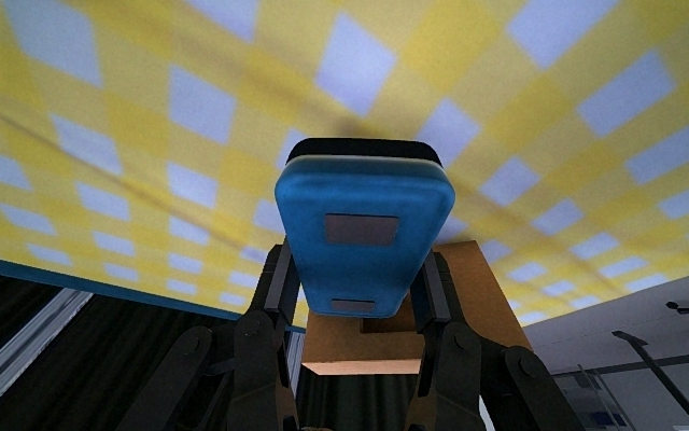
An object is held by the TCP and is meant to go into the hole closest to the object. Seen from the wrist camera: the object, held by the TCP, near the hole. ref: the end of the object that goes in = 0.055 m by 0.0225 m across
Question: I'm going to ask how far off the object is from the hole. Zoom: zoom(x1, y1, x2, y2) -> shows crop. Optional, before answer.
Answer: zoom(190, 80, 530, 420)
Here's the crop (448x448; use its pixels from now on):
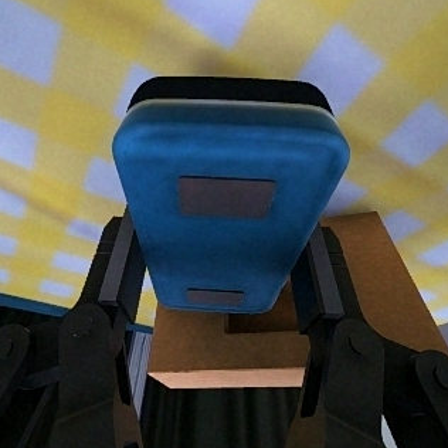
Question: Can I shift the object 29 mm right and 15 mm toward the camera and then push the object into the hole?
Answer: Not yet. Swing the object's tail end 13.4° left and 6.5° away from the camera, pivoting on its leading end. Then make that move, and push it straight in.
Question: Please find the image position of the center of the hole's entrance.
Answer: (278, 305)
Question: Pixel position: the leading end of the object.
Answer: (214, 290)
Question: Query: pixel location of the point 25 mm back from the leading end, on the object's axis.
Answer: (216, 268)
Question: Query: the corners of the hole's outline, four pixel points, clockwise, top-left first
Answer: (223, 286), (331, 277), (346, 328), (224, 334)
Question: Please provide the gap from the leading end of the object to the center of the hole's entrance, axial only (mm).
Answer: 8 mm
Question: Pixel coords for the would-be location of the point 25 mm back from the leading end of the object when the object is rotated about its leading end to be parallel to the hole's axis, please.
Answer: (202, 266)
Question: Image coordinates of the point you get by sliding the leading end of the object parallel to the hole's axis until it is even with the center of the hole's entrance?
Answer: (217, 296)
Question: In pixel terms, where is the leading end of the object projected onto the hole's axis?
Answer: (277, 299)
